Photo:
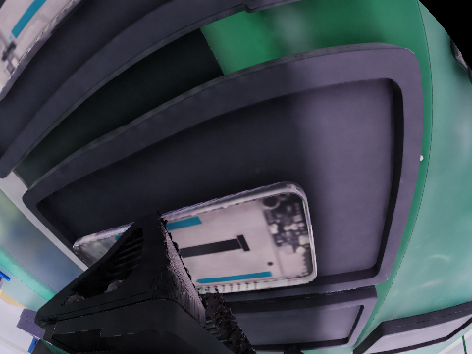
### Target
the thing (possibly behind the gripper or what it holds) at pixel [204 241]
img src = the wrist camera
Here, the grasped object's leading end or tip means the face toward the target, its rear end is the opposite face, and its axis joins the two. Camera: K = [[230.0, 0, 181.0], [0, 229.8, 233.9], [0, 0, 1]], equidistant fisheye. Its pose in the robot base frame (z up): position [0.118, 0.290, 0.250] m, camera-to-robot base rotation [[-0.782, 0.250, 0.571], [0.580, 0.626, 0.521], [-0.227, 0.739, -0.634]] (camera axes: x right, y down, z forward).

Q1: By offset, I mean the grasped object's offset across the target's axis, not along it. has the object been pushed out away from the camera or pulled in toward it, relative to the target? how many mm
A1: pushed out away from the camera, 18.6 mm

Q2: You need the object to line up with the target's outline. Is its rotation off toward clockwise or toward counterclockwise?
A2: It's off toward counterclockwise.

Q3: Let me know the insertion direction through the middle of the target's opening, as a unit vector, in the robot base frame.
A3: [0.00, 0.00, -1.00]

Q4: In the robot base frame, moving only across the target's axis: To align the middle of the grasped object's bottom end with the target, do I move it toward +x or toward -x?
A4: -x

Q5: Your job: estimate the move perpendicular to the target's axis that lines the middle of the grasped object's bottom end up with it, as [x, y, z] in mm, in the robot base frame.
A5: [-21.0, -5.8, 0.0]

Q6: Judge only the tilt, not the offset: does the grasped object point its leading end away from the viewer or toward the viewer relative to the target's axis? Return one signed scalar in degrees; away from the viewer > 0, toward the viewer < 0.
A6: 1

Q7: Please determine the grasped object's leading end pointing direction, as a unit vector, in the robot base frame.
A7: [0.00, 0.02, -1.00]
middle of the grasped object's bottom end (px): (182, 256)
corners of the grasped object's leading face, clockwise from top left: (73, 239), (300, 175), (316, 272), (128, 290)
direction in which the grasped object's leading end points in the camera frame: [0.23, -0.73, 0.65]
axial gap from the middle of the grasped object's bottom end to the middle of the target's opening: 0.18 cm
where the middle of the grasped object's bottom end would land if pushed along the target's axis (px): (182, 254)
